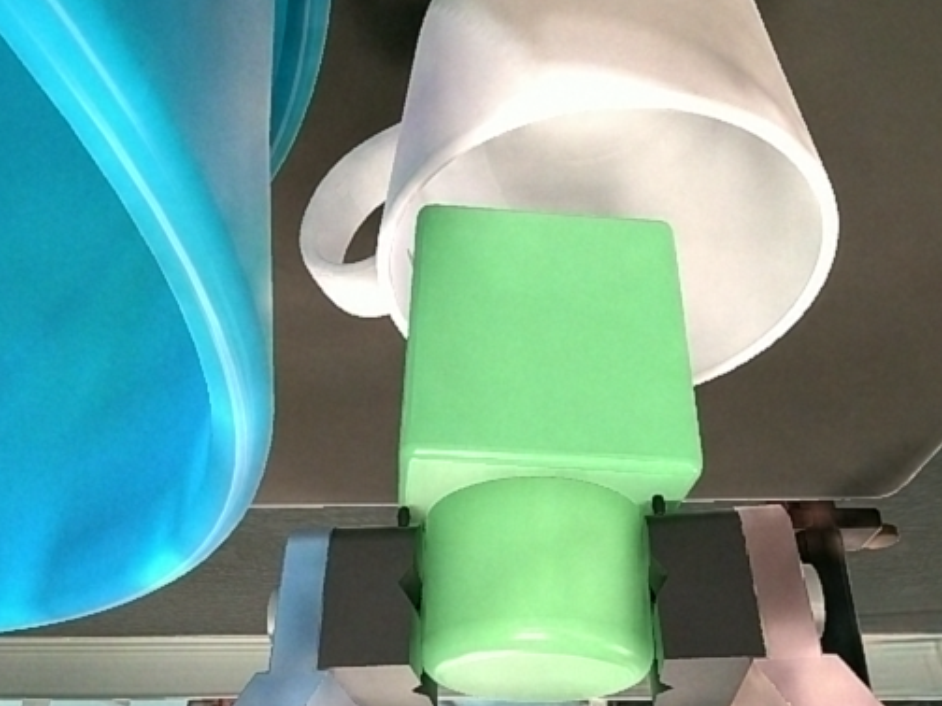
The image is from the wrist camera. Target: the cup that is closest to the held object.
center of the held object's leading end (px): (530, 291)
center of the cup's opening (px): (596, 283)
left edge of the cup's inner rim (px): (389, 299)
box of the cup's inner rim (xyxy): [390, 107, 823, 396]
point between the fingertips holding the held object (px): (532, 539)
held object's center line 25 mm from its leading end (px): (532, 450)
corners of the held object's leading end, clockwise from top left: (417, 197), (677, 216), (617, 365), (412, 352)
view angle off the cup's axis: 51°
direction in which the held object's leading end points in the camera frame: [0.03, -0.87, 0.49]
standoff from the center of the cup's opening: 3.2 mm
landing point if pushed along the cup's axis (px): (529, 273)
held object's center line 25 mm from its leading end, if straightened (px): (534, 452)
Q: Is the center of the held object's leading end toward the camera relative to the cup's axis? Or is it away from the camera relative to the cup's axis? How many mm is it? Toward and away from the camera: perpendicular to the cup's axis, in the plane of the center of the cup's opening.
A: 3.2 mm toward
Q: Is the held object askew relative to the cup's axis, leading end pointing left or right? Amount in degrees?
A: 1° right
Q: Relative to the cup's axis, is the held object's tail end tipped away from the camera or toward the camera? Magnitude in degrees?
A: 1° toward
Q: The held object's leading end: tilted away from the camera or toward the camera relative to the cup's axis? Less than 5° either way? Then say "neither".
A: neither
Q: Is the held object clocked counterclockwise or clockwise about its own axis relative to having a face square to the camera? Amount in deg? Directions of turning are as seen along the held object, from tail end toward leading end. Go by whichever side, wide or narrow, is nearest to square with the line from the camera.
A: 8° clockwise
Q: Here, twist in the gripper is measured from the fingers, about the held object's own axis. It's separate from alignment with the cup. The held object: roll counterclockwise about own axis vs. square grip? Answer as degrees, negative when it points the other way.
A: -11
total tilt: 1°
